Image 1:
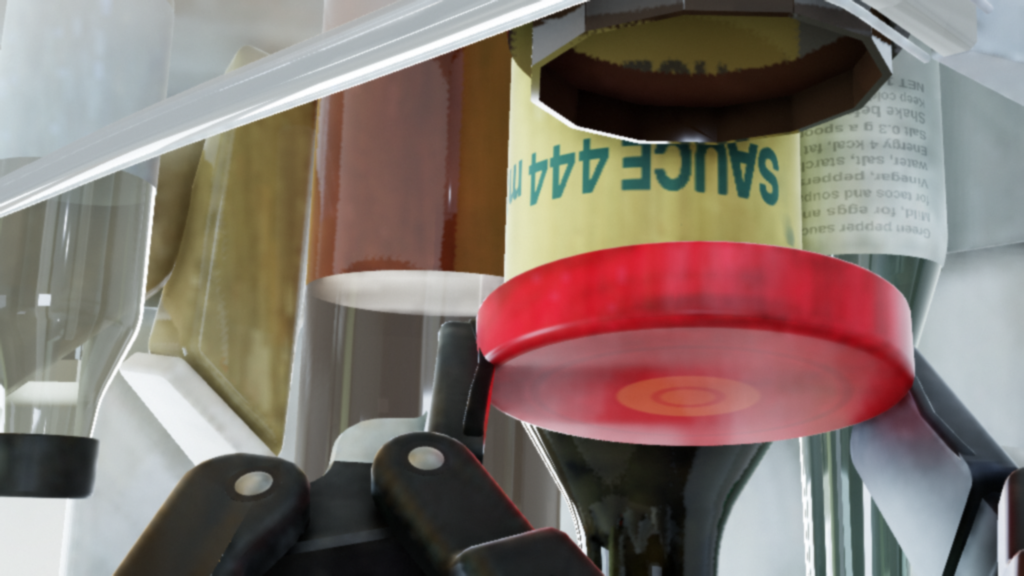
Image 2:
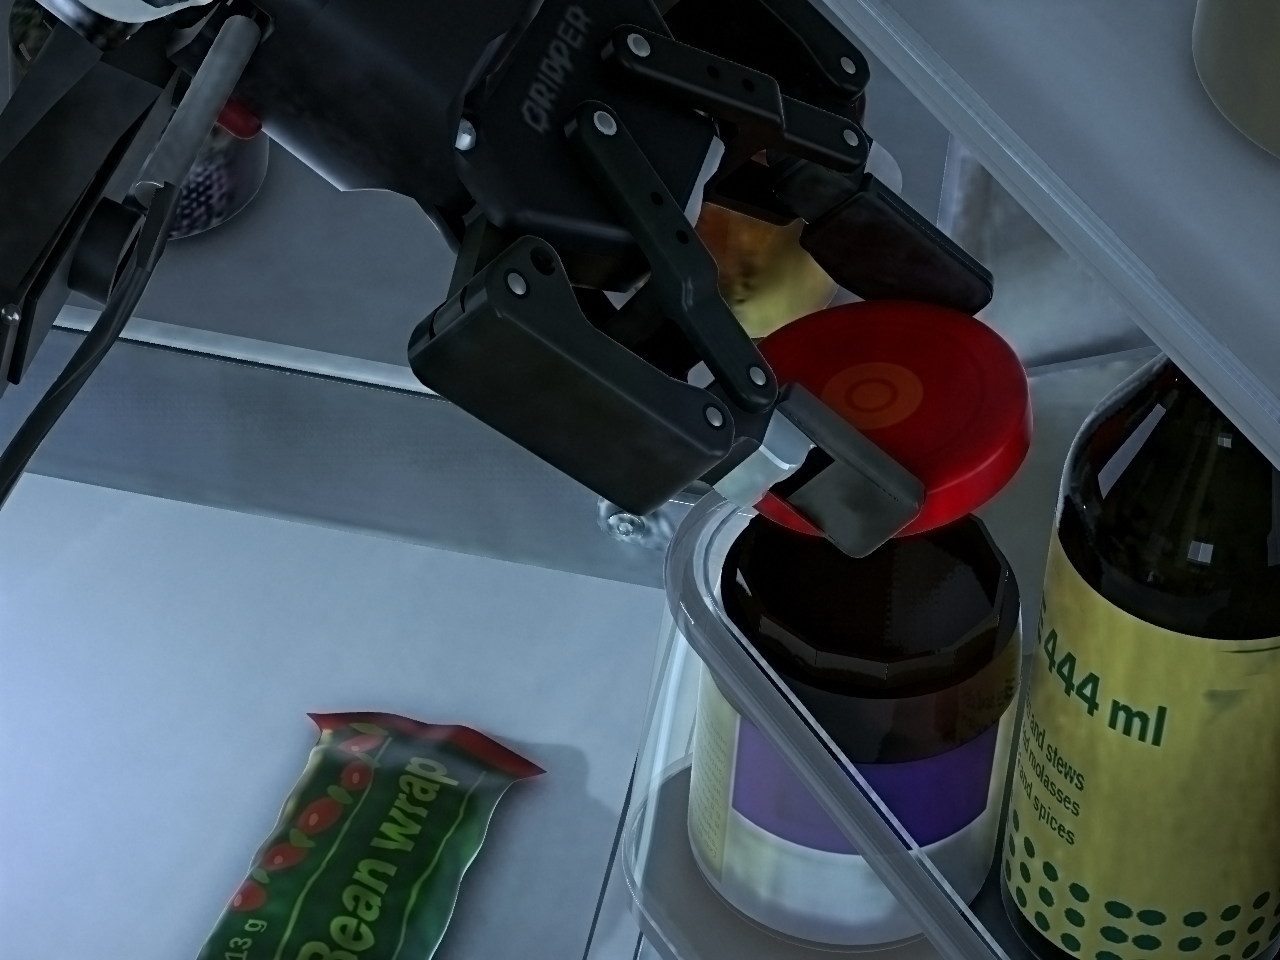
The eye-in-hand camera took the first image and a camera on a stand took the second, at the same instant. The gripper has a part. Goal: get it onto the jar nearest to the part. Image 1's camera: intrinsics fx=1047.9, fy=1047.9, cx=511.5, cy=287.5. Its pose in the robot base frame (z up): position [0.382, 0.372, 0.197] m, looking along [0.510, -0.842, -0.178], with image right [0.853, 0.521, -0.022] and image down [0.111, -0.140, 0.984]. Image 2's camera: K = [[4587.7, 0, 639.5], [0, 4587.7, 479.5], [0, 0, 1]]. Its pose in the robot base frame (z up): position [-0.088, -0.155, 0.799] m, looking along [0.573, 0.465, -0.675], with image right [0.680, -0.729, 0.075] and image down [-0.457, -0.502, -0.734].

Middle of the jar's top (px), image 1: x=703, y=90
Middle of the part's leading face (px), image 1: x=686, y=327
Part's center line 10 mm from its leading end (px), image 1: x=687, y=390
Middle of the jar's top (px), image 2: x=873, y=565
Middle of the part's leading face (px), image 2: x=876, y=436
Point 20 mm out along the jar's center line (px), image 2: x=883, y=496
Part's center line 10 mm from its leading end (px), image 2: x=872, y=399
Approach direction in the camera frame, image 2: [-0.08, 0.73, 0.68]
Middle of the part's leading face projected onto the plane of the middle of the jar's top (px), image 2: x=856, y=574
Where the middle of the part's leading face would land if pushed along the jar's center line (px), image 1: x=684, y=82
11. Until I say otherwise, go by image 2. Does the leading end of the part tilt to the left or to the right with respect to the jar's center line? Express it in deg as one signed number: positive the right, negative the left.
+12.0
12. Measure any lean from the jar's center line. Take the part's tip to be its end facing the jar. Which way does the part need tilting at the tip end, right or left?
Left
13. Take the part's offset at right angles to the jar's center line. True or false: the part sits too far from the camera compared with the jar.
False
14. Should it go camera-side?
No.
